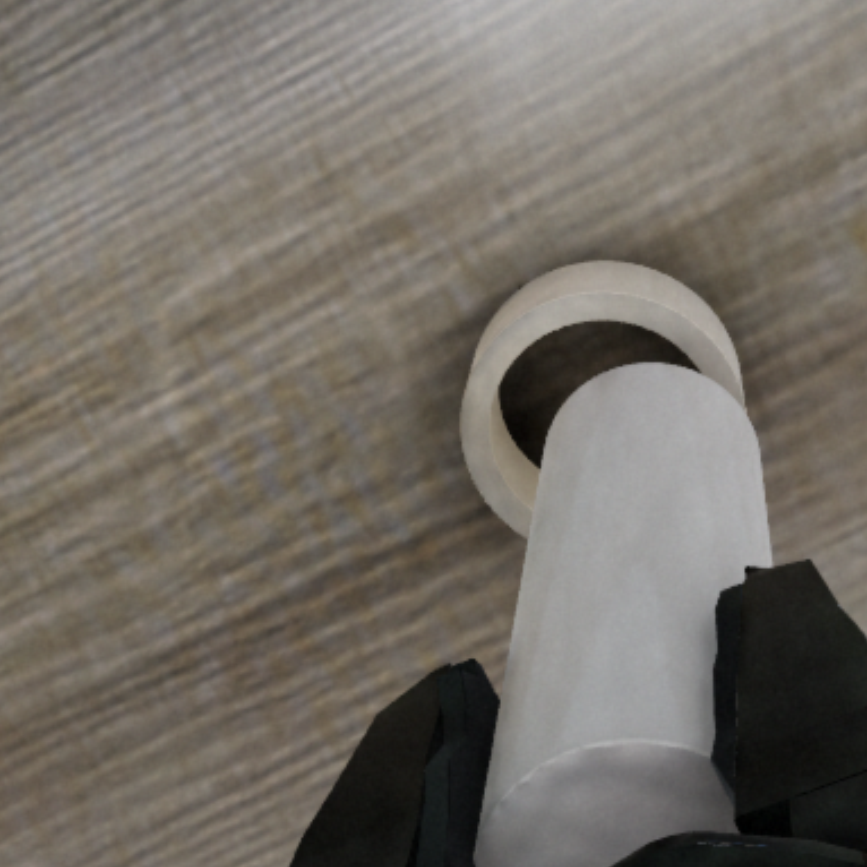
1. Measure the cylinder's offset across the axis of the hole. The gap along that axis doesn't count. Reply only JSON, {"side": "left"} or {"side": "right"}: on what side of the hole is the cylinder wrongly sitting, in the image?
{"side": "right"}
